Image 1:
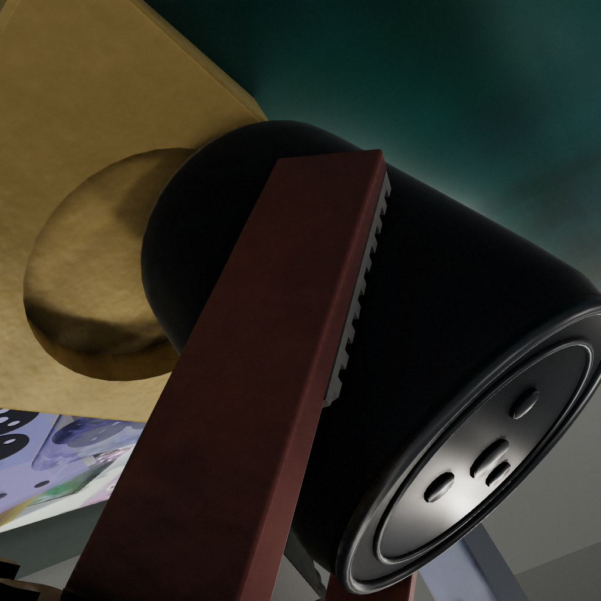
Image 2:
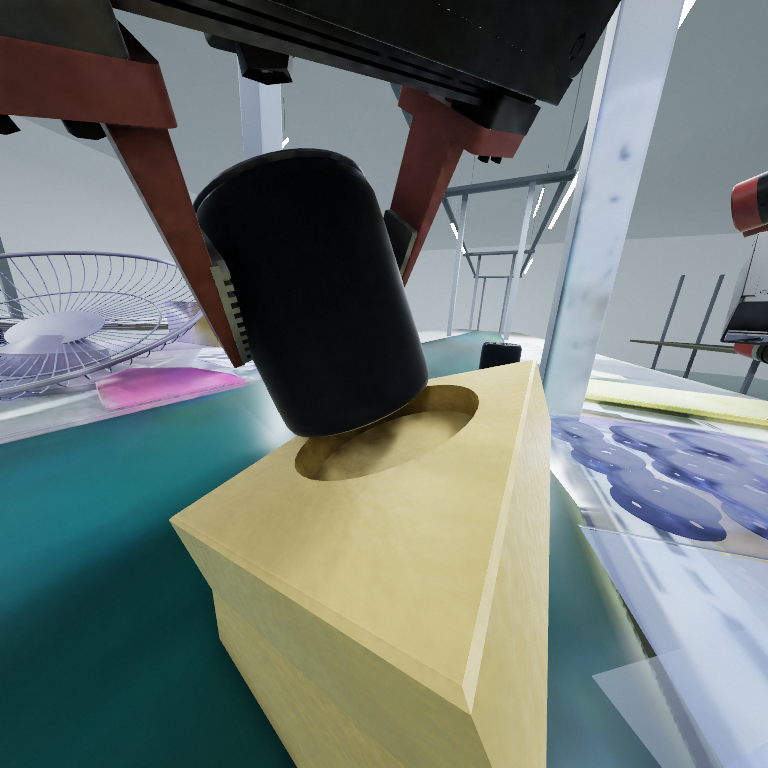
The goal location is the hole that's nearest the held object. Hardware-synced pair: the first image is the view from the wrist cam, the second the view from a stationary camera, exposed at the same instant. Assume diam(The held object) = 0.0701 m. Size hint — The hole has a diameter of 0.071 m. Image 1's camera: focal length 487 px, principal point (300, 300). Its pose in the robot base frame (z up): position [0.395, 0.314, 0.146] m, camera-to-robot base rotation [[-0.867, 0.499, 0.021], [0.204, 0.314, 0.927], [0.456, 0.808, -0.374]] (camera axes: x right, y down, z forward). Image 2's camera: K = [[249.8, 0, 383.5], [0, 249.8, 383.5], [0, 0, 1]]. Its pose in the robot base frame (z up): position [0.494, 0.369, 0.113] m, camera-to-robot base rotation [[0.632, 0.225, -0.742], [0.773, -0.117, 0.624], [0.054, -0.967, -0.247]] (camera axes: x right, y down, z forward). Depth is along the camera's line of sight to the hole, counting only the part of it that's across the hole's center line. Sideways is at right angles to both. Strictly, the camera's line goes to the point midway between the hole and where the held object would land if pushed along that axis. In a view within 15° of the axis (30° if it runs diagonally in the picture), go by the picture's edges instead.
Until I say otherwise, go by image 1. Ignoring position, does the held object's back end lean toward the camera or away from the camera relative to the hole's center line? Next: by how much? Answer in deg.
toward, 2.1 degrees
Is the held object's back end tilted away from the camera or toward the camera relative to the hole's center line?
toward
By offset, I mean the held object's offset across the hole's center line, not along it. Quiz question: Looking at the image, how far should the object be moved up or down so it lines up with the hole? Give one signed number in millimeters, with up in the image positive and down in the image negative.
-24.4 mm
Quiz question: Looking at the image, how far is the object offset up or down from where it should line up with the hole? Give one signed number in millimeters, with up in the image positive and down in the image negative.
+24.4 mm
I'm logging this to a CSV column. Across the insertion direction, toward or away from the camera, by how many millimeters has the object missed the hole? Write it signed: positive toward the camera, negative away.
-9.2
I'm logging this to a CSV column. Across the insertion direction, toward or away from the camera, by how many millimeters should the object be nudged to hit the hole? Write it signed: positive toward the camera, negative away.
9.2
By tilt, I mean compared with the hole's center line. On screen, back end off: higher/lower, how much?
Lower, 3.1°
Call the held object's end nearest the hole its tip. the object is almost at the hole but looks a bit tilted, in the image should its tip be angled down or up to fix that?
its tip should be angled down.
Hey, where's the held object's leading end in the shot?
(256, 239)
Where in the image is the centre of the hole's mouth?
(168, 277)
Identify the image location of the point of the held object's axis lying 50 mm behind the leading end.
(367, 344)
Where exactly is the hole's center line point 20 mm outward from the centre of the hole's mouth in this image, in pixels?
(204, 316)
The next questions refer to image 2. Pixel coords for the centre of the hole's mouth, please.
(384, 420)
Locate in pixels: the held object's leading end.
(361, 400)
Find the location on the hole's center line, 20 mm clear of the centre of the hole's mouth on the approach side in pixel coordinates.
(366, 372)
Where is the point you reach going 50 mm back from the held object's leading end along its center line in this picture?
(320, 297)
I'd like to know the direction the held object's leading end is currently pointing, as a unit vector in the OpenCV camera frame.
[0.33, 0.91, 0.26]
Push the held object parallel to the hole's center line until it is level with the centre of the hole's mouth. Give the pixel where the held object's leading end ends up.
(364, 409)
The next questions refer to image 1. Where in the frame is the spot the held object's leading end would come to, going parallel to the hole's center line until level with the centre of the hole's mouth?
(247, 231)
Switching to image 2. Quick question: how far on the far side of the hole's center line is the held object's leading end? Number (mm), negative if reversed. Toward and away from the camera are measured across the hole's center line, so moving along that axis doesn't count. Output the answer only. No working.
25.4
